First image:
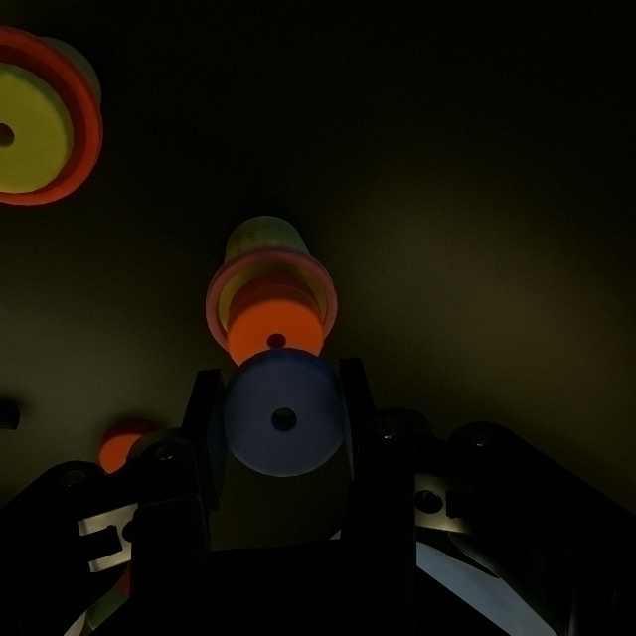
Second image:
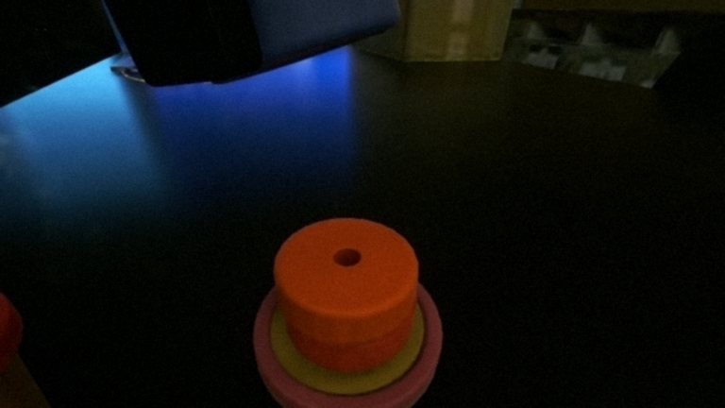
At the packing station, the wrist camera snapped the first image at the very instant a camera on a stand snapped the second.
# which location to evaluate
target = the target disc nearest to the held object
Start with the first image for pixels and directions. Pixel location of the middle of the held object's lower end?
(284, 404)

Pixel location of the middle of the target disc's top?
(276, 341)

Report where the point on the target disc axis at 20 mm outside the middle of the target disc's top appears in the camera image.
(282, 374)

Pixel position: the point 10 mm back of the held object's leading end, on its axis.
(284, 418)

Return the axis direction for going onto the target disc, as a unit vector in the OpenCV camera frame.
[-0.15, -0.53, 0.83]

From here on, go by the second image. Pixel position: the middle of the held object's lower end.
(307, 55)

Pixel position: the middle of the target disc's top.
(347, 256)

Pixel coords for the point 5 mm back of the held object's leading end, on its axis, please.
(298, 26)

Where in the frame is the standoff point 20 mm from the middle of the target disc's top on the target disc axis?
(348, 187)

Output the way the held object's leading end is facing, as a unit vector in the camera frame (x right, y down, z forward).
[0.29, 0.86, 0.41]

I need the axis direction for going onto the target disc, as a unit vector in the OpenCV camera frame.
[-0.04, 0.85, 0.52]

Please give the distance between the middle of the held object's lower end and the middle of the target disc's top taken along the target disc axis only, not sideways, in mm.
46 mm

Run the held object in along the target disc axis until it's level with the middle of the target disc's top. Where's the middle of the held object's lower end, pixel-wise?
(317, 246)

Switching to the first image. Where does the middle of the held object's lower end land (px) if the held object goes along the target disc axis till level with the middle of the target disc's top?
(271, 322)

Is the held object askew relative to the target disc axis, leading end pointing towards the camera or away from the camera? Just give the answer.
away

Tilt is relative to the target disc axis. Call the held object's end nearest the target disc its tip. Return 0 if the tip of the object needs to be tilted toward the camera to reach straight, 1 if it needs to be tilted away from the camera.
0

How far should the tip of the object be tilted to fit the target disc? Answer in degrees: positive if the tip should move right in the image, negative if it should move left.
-4°

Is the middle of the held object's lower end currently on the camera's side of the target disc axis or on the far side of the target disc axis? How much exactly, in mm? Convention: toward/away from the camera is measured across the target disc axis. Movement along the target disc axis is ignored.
camera's side, 9 mm

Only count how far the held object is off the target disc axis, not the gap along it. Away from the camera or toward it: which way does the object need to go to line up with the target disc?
away

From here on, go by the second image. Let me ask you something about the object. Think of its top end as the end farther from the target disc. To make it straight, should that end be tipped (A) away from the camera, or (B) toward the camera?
B
